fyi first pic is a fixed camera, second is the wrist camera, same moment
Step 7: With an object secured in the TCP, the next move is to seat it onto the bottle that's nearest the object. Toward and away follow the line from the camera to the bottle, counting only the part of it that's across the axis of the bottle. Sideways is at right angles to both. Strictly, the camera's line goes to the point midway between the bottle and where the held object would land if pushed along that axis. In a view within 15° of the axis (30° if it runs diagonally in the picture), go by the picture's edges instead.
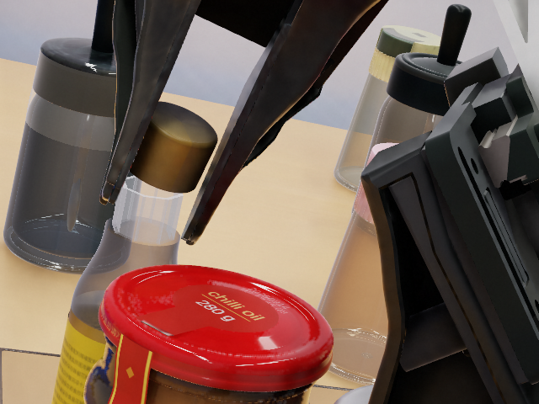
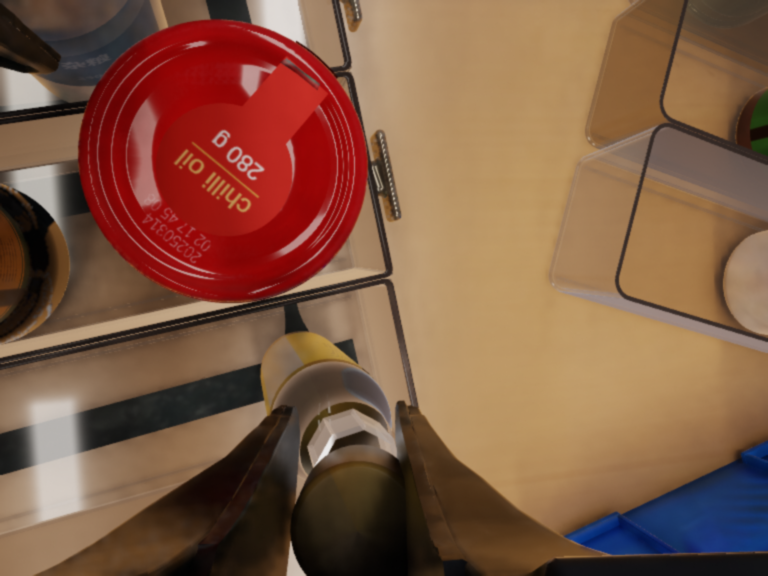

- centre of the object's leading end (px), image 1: (158,170)
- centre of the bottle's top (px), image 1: (151,187)
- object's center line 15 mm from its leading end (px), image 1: (176,132)
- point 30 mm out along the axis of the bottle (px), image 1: (169,99)
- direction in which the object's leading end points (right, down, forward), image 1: [-0.41, 0.82, 0.40]
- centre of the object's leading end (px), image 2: (359,503)
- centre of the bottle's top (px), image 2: (359,468)
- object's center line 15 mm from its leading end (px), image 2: (357,524)
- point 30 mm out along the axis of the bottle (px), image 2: (390,520)
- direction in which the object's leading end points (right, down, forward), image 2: [-0.02, 0.07, 1.00]
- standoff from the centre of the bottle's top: 4 mm
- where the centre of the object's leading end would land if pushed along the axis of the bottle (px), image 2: (356,497)
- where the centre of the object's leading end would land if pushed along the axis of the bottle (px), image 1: (156,181)
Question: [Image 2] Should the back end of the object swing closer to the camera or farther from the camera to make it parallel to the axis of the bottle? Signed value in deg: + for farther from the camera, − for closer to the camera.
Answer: +11
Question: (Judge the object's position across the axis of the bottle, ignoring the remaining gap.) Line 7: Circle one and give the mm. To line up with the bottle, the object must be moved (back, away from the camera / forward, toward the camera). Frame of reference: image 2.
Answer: Forward, toward the camera, 6 mm
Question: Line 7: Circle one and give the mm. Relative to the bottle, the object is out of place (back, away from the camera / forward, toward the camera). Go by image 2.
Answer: Back, away from the camera, 6 mm
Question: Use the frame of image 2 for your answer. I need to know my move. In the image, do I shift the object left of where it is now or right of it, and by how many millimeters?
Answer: Right of it, 4 mm
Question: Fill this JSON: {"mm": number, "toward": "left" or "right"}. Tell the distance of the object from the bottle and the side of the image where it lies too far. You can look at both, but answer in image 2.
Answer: {"mm": 4, "toward": "left"}
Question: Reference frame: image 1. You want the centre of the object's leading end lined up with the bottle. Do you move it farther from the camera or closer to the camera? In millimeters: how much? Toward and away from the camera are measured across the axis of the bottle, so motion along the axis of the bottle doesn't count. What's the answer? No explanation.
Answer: closer, 7 mm
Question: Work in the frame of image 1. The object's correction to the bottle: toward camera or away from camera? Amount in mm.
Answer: Toward camera, 7 mm.
